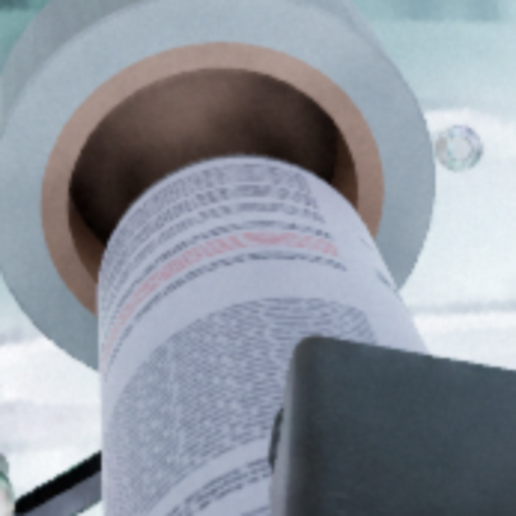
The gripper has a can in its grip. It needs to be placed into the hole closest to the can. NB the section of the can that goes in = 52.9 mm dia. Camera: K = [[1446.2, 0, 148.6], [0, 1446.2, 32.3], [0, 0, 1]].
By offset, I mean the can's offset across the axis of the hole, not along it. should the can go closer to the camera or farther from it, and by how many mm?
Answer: closer to the camera, 15.7 mm
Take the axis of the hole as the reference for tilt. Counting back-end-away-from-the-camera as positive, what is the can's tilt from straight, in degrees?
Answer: -7 degrees
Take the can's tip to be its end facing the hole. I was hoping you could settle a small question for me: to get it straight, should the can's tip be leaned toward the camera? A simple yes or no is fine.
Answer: Yes
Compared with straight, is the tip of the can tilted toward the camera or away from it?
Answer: The tip is tilted 7° away from the camera.
